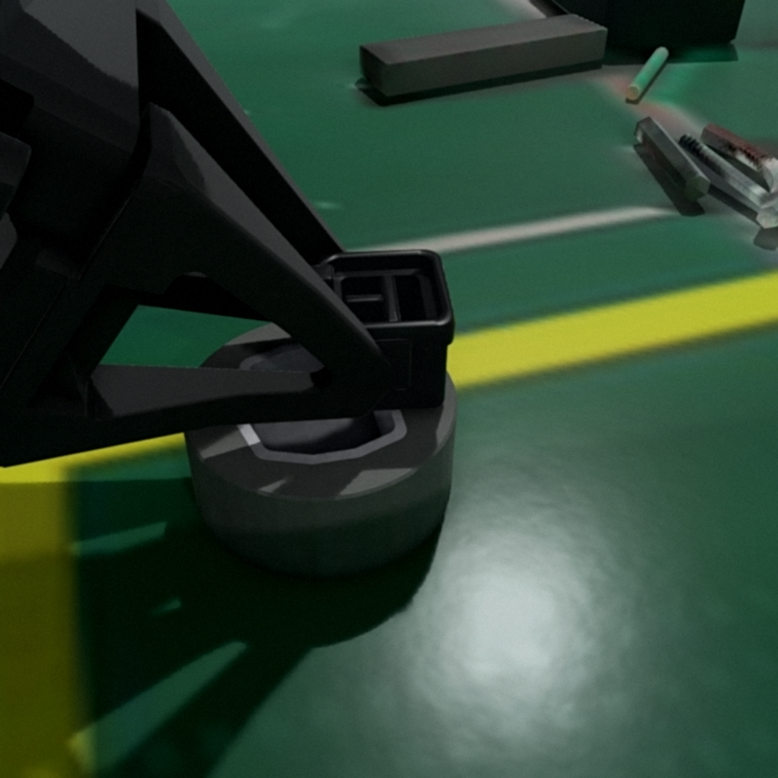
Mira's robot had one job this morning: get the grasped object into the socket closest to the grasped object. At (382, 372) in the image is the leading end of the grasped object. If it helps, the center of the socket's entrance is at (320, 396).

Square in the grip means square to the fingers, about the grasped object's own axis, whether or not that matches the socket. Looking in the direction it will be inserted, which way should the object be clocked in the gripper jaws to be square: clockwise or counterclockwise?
Counterclockwise
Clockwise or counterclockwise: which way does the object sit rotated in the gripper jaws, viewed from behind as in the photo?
Clockwise
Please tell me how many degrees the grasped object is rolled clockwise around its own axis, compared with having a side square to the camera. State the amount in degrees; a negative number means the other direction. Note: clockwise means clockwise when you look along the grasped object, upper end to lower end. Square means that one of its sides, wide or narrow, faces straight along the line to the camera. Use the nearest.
-4.3
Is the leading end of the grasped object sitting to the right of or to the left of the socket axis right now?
Right
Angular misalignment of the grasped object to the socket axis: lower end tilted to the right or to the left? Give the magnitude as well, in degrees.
Right, 0.2 deg
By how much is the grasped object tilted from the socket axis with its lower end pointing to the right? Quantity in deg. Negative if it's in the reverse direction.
0.2
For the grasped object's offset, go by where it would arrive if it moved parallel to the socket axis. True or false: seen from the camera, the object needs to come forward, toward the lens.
True
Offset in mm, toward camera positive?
-7.4 mm
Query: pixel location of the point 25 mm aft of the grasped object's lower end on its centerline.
(382, 281)
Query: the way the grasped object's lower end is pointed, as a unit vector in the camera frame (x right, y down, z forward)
[-0.01, 0.76, 0.65]
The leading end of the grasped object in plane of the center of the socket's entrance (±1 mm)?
Yes
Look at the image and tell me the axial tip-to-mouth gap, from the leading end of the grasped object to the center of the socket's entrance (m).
0.0004 m
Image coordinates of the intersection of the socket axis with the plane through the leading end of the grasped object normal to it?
(319, 395)
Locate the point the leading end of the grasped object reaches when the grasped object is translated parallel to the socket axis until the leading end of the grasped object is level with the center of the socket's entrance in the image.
(382, 373)
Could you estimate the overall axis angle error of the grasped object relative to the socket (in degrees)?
0.9 deg
